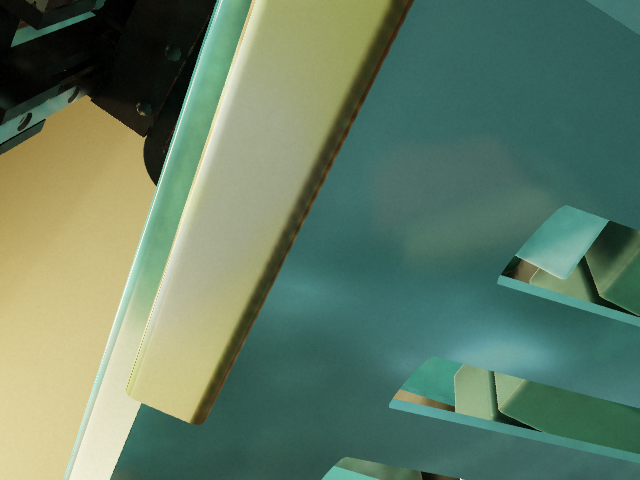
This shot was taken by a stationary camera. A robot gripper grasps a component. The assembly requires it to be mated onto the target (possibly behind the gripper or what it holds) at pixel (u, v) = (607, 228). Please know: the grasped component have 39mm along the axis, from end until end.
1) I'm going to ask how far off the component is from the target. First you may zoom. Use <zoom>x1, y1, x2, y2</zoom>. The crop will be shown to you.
<zoom>410, 100, 640, 330</zoom>
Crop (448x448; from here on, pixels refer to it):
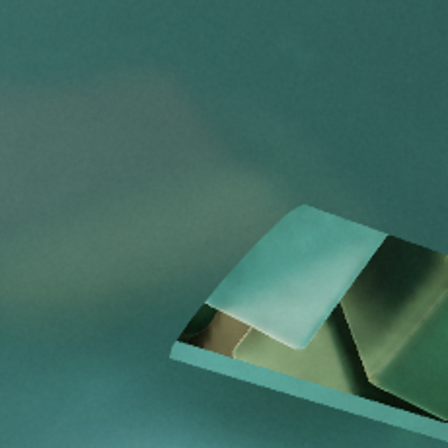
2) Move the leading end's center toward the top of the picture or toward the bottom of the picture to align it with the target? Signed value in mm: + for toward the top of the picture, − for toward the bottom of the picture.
2
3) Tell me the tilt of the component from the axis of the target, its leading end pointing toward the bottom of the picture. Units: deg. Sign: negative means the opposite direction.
1
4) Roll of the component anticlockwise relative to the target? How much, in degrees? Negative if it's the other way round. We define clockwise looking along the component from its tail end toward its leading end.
8
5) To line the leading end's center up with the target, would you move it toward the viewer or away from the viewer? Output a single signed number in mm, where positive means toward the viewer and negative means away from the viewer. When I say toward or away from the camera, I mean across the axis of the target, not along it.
3
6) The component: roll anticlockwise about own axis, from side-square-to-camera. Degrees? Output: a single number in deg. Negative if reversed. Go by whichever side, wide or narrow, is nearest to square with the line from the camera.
-11
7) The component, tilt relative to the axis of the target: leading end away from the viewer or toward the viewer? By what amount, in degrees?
3° toward
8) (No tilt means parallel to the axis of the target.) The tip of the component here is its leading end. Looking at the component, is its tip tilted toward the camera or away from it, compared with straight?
toward
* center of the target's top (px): (384, 249)
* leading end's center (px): (321, 236)
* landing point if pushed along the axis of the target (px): (366, 258)
